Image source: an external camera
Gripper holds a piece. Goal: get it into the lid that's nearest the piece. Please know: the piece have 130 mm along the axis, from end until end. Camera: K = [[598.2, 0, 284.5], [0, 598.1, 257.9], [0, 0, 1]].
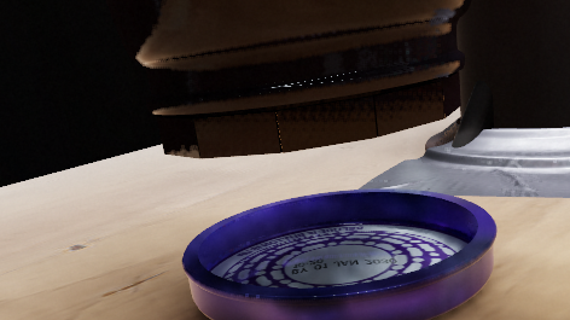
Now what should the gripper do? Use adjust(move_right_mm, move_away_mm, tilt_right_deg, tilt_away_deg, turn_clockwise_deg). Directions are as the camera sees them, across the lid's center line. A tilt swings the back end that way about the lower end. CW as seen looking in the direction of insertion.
adjust(2.7, -0.1, 0, 0, 0)
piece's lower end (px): (309, 128)
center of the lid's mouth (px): (334, 232)
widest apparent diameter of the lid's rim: 280 px
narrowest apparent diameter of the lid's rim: 88 px
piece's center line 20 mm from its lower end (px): (296, 24)
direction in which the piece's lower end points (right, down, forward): [0.14, 0.93, 0.34]
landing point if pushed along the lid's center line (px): (322, 233)
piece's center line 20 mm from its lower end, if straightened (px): (296, 24)
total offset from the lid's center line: 2.7 mm
